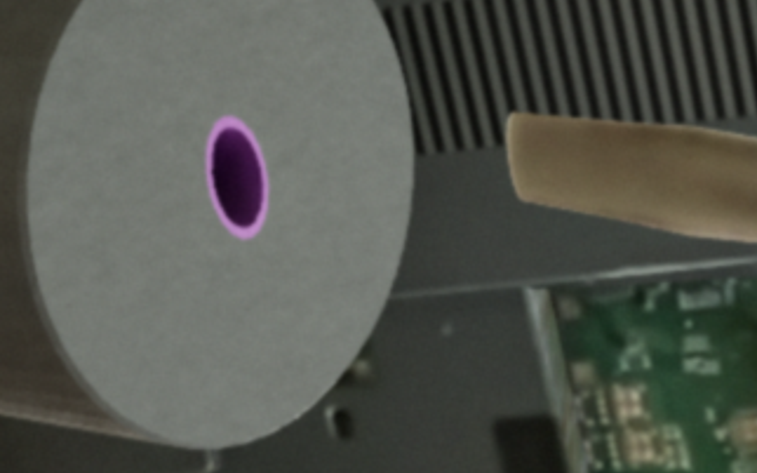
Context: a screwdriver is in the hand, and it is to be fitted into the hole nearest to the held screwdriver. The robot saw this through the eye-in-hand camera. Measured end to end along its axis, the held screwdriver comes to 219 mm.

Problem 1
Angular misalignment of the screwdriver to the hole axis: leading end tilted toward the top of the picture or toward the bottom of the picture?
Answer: Up
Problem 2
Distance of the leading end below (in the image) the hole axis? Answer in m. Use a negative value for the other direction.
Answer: -0.004
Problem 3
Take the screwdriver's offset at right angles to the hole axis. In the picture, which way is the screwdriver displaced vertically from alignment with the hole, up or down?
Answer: Up
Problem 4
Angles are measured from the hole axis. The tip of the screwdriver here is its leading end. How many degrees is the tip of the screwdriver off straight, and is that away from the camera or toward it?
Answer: 4°, toward the camera
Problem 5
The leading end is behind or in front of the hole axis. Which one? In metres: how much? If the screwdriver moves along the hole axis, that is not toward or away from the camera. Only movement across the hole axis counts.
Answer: 0.002 m in front
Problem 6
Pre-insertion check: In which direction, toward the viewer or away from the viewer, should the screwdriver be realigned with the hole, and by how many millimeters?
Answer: Away from the viewer, 2 mm
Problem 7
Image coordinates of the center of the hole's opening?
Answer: x=237, y=177
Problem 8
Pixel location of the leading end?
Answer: x=514, y=156
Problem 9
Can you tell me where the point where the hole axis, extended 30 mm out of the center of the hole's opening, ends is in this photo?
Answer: x=500, y=199
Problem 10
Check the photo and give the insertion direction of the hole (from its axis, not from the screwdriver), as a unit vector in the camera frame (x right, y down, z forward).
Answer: [-0.80, -0.06, 0.59]
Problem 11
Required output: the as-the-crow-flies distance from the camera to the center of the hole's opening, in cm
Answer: 21.5 cm
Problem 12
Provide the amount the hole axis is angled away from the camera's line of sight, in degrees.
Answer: 45
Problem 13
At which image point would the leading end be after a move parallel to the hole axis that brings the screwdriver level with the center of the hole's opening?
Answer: x=221, y=136
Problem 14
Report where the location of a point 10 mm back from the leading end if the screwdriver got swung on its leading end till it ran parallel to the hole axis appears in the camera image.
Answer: x=615, y=163
